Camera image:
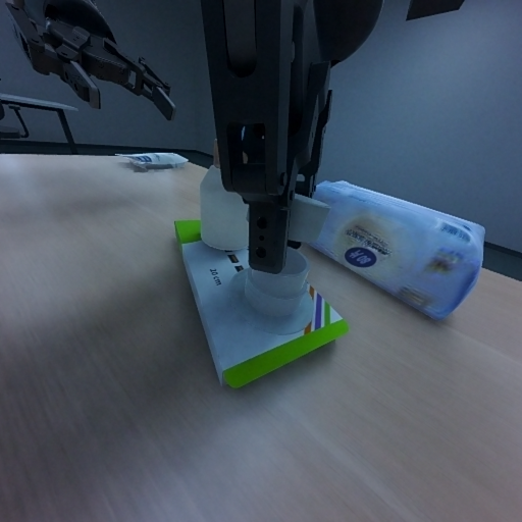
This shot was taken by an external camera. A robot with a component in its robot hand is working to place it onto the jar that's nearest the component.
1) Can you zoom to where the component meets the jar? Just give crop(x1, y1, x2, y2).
crop(210, 190, 340, 320)
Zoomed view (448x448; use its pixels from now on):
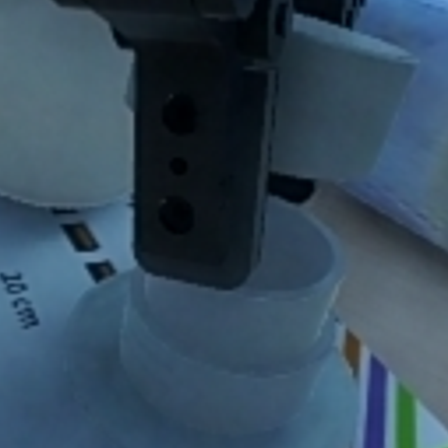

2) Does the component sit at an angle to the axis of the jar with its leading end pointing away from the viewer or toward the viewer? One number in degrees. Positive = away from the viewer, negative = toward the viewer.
-10

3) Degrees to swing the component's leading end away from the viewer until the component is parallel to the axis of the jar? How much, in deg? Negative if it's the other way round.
10

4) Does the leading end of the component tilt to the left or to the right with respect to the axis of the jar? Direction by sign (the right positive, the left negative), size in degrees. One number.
-3

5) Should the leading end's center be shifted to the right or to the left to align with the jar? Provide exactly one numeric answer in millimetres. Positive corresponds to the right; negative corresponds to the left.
6.6

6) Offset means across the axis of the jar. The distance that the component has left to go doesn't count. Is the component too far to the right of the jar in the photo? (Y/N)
N

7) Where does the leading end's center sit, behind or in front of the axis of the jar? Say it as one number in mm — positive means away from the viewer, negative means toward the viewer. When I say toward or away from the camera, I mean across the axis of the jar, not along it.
1.4
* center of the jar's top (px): [251, 236]
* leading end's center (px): [249, 129]
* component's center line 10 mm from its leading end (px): [264, 82]
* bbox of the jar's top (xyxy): [156, 186, 346, 299]
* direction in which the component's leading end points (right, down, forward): [-0.25, 0.87, 0.42]
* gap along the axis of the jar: 24.7 mm
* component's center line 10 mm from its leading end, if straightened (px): [260, 83]
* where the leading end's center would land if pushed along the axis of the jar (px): [224, 226]
